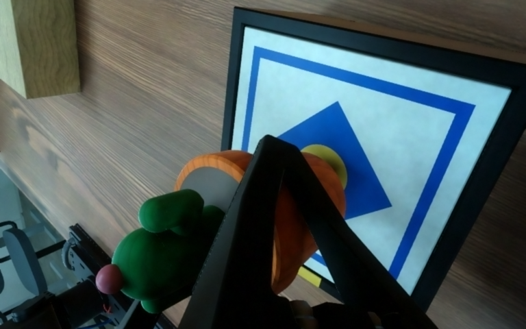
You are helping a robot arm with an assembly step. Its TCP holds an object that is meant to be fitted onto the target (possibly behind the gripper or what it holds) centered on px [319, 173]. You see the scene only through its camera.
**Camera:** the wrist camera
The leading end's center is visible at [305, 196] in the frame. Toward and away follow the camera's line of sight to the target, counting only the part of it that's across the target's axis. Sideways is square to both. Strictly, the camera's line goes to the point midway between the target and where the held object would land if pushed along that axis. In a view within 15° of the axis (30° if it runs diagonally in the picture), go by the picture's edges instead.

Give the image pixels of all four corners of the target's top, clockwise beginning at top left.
[243, 25], [513, 88], [396, 324], [223, 214]

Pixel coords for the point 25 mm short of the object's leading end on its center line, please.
[271, 210]

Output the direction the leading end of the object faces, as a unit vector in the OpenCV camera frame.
[0.67, -0.17, 0.73]

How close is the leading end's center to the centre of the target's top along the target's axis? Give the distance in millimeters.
14.4 mm

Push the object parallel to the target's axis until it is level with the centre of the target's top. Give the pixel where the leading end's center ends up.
[319, 186]

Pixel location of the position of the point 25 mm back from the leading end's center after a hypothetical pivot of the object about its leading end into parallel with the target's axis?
[275, 217]

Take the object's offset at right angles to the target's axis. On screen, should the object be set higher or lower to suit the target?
higher

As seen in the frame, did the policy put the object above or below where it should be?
Below

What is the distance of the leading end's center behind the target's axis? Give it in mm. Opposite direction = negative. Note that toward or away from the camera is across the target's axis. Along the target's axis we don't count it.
4.7

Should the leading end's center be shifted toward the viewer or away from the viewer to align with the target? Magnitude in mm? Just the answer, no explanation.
toward, 4.7 mm

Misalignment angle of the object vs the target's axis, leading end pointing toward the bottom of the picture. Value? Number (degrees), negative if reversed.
7
